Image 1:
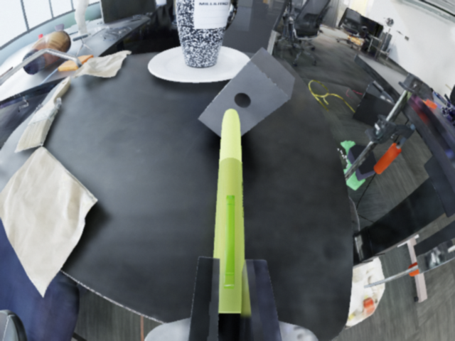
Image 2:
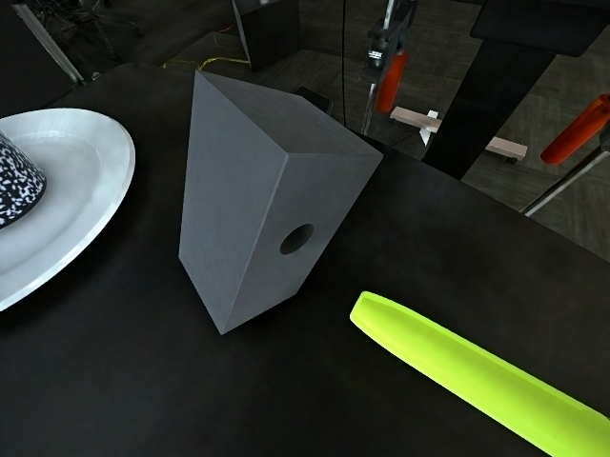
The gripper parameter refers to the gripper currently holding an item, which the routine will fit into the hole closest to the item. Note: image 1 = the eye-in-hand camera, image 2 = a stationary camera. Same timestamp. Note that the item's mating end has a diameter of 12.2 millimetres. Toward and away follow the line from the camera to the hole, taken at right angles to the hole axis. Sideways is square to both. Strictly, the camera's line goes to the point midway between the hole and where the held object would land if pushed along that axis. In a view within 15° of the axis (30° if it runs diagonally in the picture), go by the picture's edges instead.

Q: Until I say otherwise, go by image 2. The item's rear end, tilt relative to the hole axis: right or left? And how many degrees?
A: 19° right
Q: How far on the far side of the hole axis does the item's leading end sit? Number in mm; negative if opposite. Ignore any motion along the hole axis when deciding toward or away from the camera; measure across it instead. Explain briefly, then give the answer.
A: Image 2: leading end at x=356, y=303, hole at x=297, y=239
Image 1: leading end at x=231, y=113, hole at x=242, y=100
Let g be the gap along the axis, d the offset away from image 2's camera, and s the offset to the right in image 2
s ≈ 0.5 mm
In image 2 it looks 24.0 mm out along the axis: 0.91 g + 0.41 d = 24.0
In image 1 it looks -2.0 mm across the axis (right is positive): 0.56 d + 0.83 s = -2.0
Solving: g = 28.3 mm, d = -4.3 mm
So: -4.3
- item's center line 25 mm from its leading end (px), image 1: x=230, y=134
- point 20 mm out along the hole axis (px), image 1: x=234, y=112
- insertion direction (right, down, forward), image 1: [0.35, -0.73, 0.59]
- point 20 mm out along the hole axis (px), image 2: x=336, y=284
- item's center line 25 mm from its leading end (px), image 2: x=451, y=360
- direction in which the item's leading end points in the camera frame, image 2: [-0.83, -0.43, 0.35]
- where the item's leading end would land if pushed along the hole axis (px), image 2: x=294, y=234
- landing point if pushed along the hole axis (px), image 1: x=242, y=95
